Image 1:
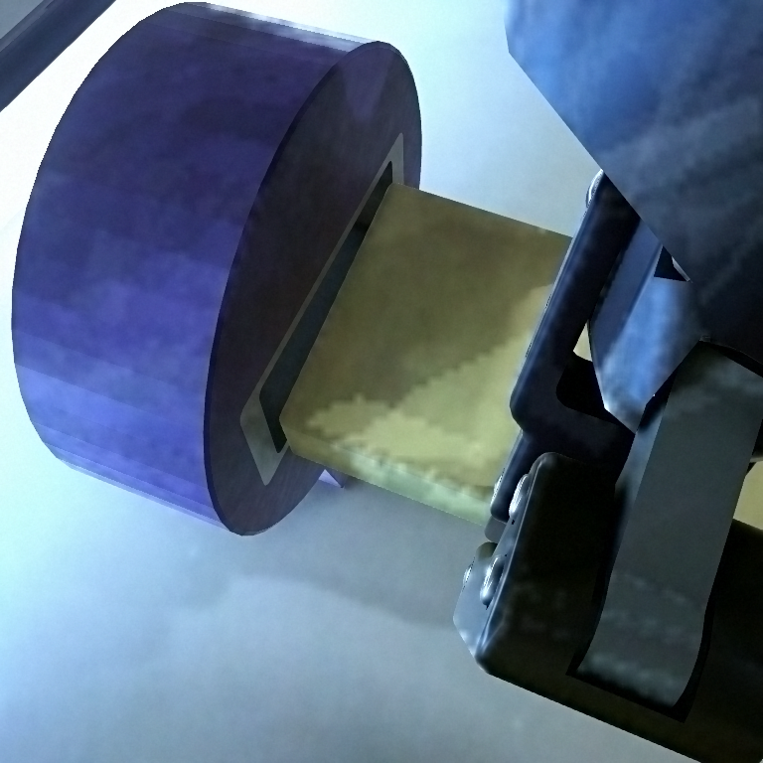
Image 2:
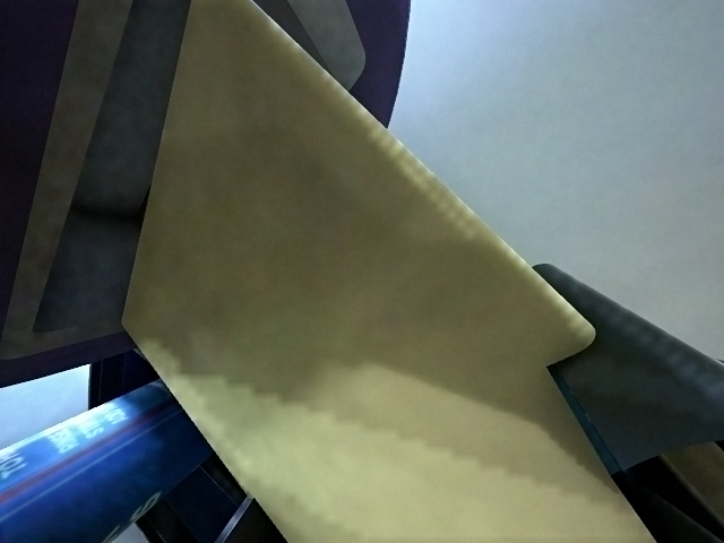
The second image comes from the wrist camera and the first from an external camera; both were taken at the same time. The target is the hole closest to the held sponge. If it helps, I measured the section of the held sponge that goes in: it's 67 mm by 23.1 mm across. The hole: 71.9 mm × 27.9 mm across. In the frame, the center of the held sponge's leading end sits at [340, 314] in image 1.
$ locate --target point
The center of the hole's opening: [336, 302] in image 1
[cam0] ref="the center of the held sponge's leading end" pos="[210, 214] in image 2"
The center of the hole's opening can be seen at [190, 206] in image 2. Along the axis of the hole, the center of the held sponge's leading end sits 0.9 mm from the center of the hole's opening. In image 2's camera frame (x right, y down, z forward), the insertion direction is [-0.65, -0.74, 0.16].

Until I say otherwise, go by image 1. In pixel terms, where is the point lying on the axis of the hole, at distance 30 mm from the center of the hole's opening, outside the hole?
[456, 340]
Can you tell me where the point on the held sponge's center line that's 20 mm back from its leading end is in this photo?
[418, 341]
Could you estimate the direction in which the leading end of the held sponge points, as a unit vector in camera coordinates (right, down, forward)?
[-0.93, -0.33, 0.17]
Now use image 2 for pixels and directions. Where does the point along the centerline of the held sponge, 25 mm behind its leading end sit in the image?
[285, 301]
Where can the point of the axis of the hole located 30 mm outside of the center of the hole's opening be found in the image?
[279, 326]
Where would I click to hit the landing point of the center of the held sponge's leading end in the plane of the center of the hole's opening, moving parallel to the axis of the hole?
[208, 211]
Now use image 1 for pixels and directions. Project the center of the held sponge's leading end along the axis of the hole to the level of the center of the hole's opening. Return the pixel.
[337, 313]
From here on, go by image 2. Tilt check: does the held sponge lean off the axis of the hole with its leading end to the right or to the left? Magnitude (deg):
3° left
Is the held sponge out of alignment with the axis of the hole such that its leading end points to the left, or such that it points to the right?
left
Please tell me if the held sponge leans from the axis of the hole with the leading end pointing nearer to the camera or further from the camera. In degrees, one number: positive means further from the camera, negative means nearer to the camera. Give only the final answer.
-2
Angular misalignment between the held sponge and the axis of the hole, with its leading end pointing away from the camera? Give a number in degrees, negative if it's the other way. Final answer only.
-2
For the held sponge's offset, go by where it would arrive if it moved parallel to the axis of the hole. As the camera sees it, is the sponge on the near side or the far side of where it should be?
the far side
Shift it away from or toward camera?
Toward
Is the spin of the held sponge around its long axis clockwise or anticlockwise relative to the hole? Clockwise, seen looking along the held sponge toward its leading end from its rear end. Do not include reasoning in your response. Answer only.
anticlockwise
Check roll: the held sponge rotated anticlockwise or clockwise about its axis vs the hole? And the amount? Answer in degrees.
8° anticlockwise
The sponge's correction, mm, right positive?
-2 mm
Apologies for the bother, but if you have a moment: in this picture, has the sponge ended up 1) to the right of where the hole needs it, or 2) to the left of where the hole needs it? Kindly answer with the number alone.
1
